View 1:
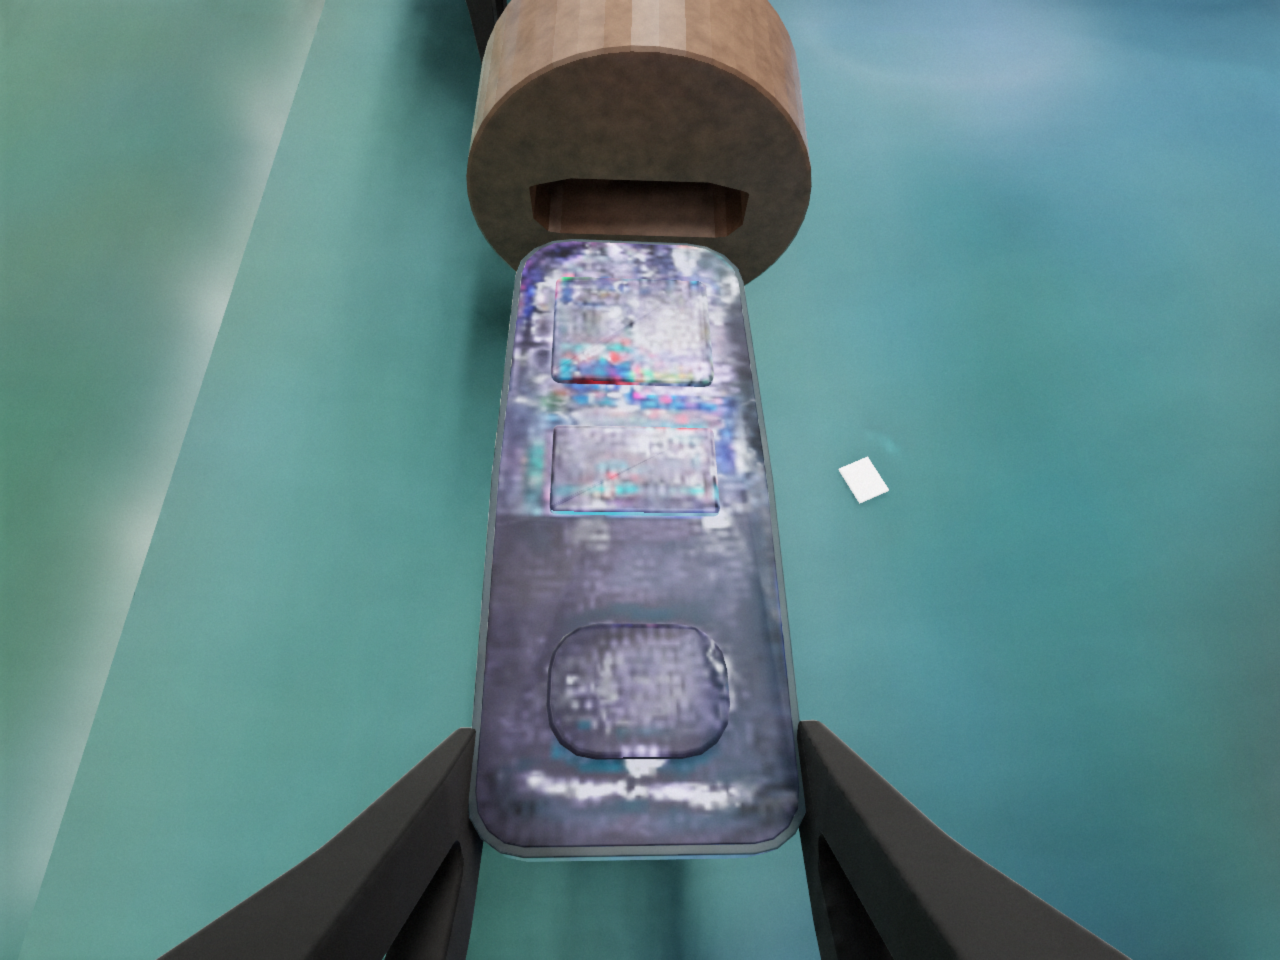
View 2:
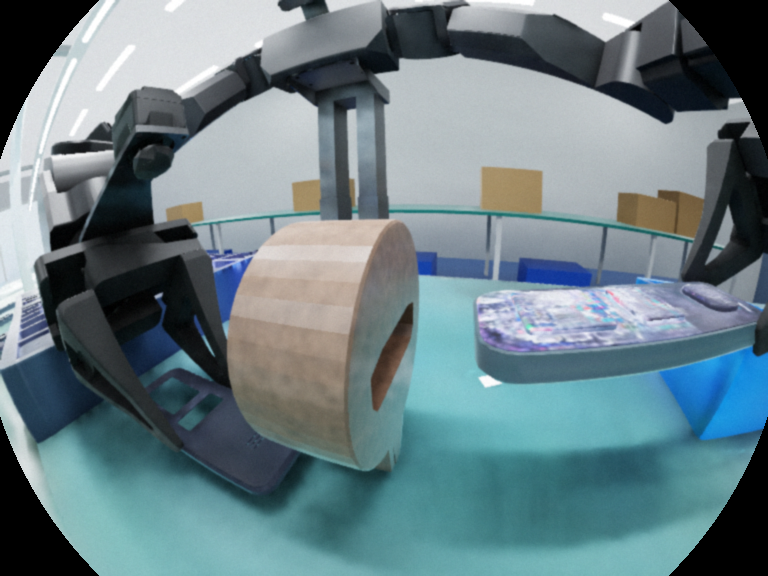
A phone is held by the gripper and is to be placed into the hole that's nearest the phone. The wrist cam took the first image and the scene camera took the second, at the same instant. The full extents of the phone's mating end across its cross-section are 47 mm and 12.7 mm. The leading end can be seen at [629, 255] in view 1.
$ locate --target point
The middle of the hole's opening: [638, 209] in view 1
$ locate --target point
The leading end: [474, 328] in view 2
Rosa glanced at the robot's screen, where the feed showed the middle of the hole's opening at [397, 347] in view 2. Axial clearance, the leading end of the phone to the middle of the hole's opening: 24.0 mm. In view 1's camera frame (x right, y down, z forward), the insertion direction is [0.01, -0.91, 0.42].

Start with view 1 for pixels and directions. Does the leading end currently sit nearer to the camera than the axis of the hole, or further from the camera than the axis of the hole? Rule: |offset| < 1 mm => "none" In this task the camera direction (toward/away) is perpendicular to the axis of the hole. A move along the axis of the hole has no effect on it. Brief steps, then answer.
View 1: leading end at [629, 255], hole at [638, 209]
View 2: leading end at [474, 328], hole at [397, 347]
Let g be the gap along the axis, d the offset away from view 1's camera, and s the offset to the right in view 1
s ≈ -2.0 mm
In view 1 it looks 9.4 mm out along the axis: 0.71 g + 0.71 d + 0.01 s = 9.4
In view 2 it looks 21.8 mm out along the axis: 0.98 g + 0.12 d + 0.18 s = 21.8
Solving: g = 23.9 mm, d = -10.6 mm
Answer: Nearer

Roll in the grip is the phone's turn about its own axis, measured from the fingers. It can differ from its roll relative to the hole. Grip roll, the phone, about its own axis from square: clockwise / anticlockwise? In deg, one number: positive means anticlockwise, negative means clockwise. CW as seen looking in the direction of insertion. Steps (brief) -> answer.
Across its leading end, its midline runs from [548, 252] to [708, 258]
Square in the fingers, that would run from [549, 258] to [709, 252]
So it's rolled about 5° clockwise
Answer: -5

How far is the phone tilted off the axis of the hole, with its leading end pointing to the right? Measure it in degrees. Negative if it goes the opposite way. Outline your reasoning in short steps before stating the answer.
Leading end at [629, 255]
50 mm back along its center line: [632, 449]
If it were straight, that would be at [625, 463]
The difference has a component of 6.9 px to the right
At about 5.43 px/mm, that's 6.9 / 5.43 = 1.3 mm
Its back end leans asin(1.3 / 50) = 1° that way, so its leading end points to the left
Answer: -1

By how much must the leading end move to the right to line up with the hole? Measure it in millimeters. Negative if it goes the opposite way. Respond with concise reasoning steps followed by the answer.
Leading end at [629, 255], hole at [638, 209]
Gap along the axis ≈ 24.0 mm
Pushed straight in, it lands at [630, 174]
Its miss has a component of 8.7 px to the left
Scale that way ≈ 4.23 px/mm
Offset = 8.7 / 4.23 = 2.1 mm
Answer: 2.1

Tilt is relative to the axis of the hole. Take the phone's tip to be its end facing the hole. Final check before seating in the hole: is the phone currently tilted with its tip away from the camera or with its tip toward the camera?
It is tilted with its tip 6° away from the camera.

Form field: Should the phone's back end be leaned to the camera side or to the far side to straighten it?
The back end should be leaned 6° to the far side.

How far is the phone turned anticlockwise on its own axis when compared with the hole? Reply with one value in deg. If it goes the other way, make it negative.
-2

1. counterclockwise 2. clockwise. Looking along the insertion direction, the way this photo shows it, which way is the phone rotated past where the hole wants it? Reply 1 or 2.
2

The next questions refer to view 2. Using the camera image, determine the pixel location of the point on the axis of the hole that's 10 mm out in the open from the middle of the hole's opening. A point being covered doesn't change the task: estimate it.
[427, 350]

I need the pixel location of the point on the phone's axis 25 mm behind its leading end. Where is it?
[554, 325]

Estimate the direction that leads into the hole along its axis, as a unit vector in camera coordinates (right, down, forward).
[-0.96, -0.07, 0.28]

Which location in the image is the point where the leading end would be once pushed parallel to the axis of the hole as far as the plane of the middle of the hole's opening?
[395, 321]

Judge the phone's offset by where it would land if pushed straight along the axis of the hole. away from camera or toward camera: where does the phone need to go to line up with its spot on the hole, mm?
away from camera, 7.1 mm

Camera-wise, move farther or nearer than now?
Farther
